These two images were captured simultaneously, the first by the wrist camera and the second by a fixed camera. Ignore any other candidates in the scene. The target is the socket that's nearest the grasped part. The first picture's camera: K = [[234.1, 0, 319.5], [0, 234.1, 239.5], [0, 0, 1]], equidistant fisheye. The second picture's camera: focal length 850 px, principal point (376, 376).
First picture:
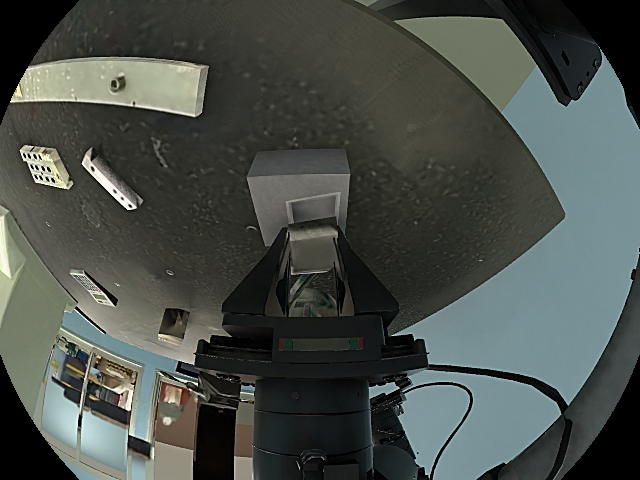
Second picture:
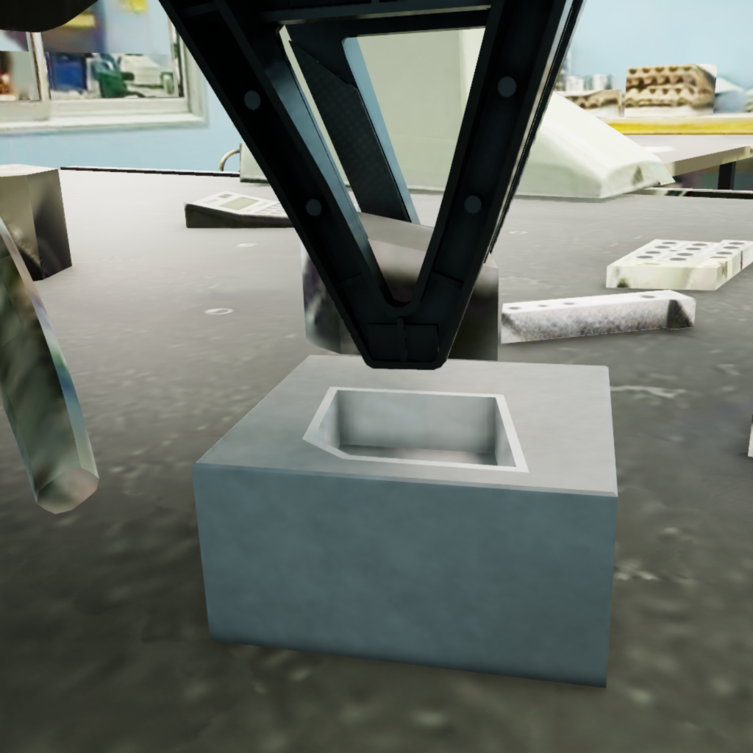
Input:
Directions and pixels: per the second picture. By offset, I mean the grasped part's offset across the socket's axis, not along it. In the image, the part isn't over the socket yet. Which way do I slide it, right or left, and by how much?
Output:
Right, 2.0 mm
